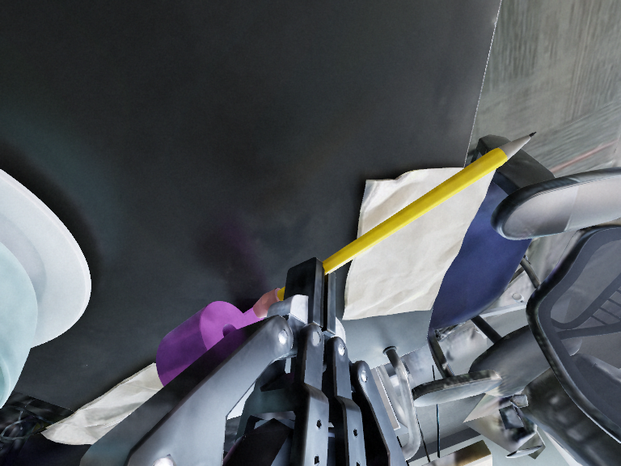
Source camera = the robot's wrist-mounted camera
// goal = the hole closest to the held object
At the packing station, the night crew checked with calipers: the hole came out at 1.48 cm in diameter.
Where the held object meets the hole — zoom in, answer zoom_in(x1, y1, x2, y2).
zoom_in(190, 270, 290, 370)
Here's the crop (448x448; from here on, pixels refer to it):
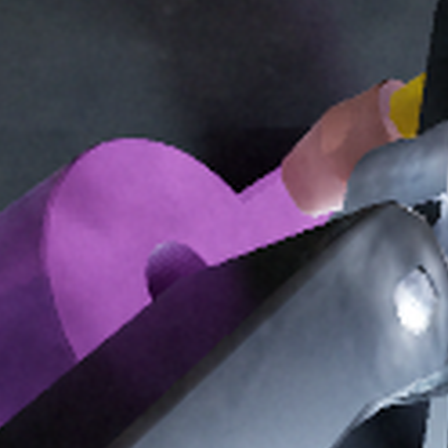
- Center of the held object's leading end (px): (294, 191)
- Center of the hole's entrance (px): (185, 289)
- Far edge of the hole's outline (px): (211, 271)
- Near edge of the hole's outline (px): (155, 310)
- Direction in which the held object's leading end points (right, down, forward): [-0.76, 0.55, 0.36]
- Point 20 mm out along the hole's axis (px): (289, 219)
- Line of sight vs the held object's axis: 50 degrees
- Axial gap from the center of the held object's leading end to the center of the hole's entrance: 23 mm
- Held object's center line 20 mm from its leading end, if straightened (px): (404, 116)
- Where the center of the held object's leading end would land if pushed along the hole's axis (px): (173, 274)

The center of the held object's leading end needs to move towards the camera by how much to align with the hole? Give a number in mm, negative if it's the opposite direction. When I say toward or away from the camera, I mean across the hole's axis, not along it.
0

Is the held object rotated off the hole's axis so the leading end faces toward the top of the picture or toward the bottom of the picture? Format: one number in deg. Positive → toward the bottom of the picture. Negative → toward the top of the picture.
-1

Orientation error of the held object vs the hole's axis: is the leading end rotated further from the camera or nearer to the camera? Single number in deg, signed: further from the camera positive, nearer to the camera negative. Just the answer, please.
9

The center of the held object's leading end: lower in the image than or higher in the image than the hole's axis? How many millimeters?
Higher, 3 mm

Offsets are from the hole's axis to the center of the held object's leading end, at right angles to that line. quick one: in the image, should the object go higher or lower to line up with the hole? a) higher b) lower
b
